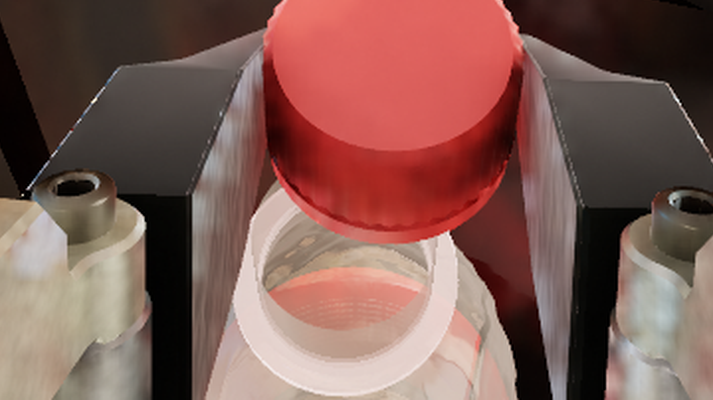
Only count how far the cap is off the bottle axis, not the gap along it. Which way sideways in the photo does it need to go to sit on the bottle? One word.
left
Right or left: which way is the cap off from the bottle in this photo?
It's off to the right.
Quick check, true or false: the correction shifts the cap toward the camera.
True
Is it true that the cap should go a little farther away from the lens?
No
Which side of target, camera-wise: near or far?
Far.
